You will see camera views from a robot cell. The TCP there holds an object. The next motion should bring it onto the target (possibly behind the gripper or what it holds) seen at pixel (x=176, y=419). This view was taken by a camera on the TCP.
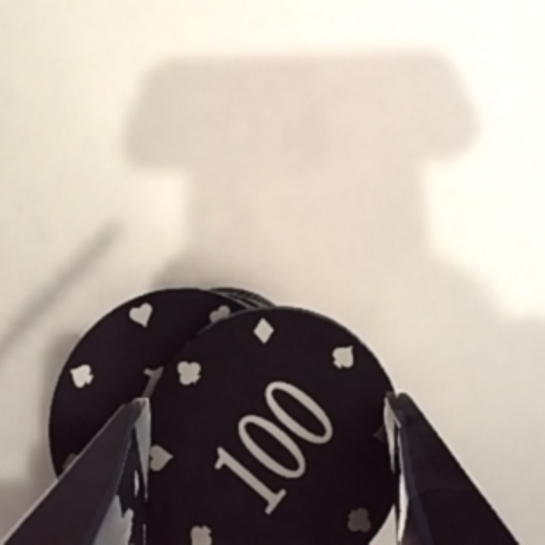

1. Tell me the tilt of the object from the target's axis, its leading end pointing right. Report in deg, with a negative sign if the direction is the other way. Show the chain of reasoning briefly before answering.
Leading end at (274, 437)
10 mm back along its center line: (270, 466)
If it were straight, that would be at (271, 458)
The difference has a component of 1.0 px left
At about 7.45 px/mm, that's 1.0 / 7.45 = 0.1 mm
Its rear end leans asin(0.1 / 10) = 1° that way, so its leading end points right
Answer: 1
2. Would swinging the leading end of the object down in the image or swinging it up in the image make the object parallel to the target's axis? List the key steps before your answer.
Leading end at (274, 437)
10 mm back along its center line: (270, 466)
If it were straight, that would be at (271, 458)
The difference has a component of 7.6 px down in the image
At about 8.09 px/mm, that's 7.6 / 8.09 = 0.9 mm
Its rear end leans asin(0.9 / 10) = 5° that way, so its leading end points up in the image
Answer: down
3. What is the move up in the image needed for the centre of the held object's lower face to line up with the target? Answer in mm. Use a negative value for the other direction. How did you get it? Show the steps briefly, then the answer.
Leading end at (274, 437), target at (176, 419)
Gap along the axis ≈ 2.0 mm
Pushed straight on, it lands at (274, 434)
Its miss has a component of 15.6 px down in the image
Scale that way ≈ 7.09 px/mm
Offset = 15.6 / 7.09 = 2.2 mm
Answer: 2.2
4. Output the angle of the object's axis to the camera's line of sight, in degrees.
20
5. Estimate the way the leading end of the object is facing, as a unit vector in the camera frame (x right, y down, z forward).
[-0.01, 0.11, 0.99]
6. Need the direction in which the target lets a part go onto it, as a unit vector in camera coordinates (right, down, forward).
[-0.02, 0.21, 0.98]
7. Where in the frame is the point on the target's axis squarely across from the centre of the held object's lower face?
(174, 422)
